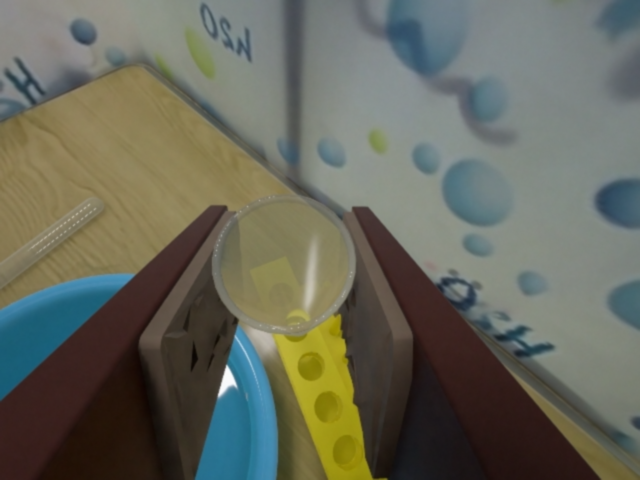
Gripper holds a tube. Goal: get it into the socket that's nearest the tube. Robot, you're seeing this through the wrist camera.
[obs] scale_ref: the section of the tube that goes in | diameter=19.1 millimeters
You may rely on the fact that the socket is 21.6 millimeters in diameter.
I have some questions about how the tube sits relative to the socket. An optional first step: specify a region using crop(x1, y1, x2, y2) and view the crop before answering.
crop(250, 260, 350, 360)
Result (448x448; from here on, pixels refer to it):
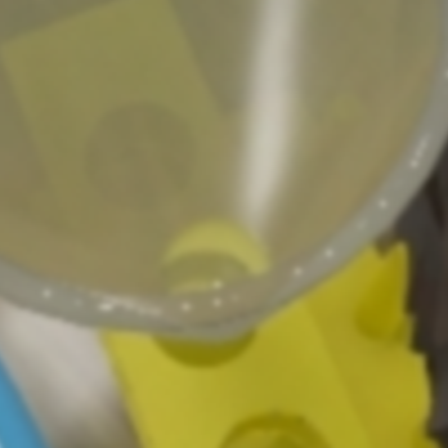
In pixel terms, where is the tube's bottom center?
[216, 279]
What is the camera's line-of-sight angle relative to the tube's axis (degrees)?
2
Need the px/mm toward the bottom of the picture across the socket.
5.5
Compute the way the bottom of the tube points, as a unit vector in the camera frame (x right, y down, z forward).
[-0.05, 0.29, 0.96]
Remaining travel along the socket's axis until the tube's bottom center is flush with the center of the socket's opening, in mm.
Hard to tell from nearly end-on: probably 24 to 52 mm. A side view would help.
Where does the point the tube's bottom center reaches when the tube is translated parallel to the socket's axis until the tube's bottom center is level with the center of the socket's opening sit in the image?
[213, 321]
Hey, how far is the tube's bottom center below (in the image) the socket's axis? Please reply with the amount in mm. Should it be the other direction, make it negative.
3
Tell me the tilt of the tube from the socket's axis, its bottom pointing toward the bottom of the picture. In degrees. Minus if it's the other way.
-11
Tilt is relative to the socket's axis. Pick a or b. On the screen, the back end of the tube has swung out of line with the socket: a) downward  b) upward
a
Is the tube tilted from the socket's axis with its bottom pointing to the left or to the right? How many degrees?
1° right
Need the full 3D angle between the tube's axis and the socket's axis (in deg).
11
